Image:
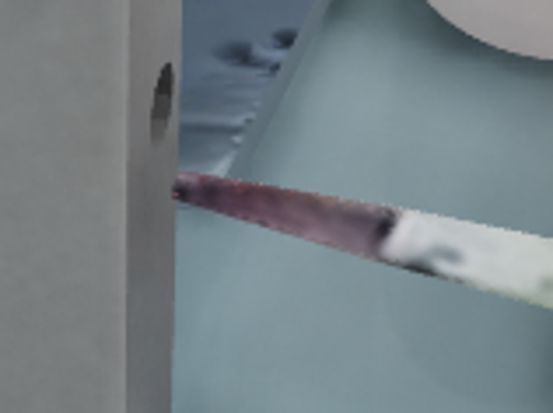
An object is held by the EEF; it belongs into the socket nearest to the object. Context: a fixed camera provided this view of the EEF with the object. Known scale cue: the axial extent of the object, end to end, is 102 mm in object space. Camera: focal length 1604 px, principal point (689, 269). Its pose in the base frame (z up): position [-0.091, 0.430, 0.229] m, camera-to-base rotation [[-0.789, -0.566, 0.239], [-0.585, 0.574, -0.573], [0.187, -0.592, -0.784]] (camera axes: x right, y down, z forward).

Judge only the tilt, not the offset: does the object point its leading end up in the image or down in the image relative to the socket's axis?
up
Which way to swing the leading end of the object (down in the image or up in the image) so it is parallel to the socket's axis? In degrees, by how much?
down, 5°
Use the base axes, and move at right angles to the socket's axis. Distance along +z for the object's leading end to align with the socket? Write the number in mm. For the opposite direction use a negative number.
3.7
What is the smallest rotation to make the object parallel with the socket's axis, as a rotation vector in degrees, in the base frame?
[0, 0, 7]
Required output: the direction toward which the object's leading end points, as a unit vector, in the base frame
[0.89, 0.46, 0.00]
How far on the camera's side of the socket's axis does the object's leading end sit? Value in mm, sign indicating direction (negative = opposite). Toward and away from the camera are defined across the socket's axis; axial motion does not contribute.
2.5
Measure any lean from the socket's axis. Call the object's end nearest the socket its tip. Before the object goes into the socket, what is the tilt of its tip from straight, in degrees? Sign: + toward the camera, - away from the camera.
-4°
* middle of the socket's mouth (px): (162, 106)
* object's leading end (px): (177, 184)
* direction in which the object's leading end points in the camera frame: [-0.97, -0.23, -0.05]
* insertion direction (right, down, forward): [-0.98, -0.14, -0.13]
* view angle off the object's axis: 75°
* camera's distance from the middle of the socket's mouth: 20.3 cm
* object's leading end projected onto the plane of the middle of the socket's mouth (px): (147, 180)
